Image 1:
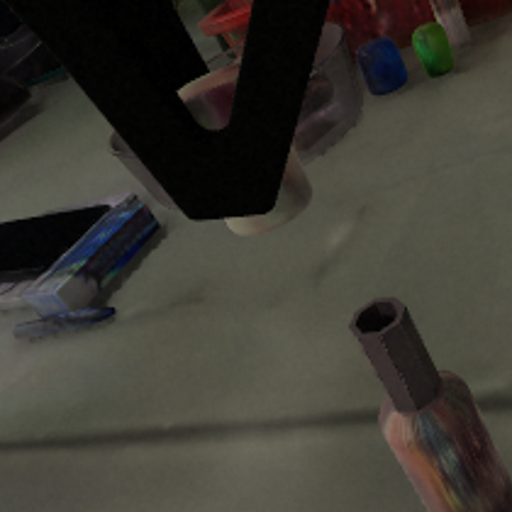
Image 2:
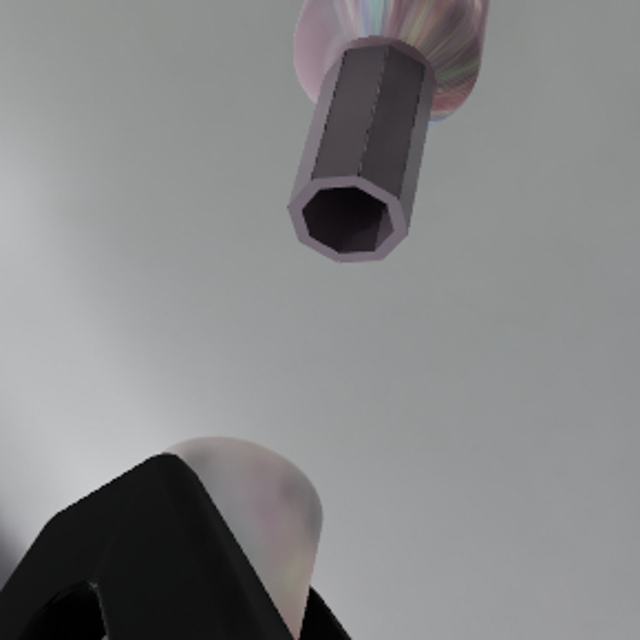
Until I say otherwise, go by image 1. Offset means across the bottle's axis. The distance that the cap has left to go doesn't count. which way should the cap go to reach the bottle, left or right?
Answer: right

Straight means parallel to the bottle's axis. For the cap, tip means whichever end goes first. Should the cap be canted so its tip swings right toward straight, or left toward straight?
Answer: Right

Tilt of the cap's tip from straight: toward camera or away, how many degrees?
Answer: Toward, 2°

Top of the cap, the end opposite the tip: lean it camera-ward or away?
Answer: Camera-ward
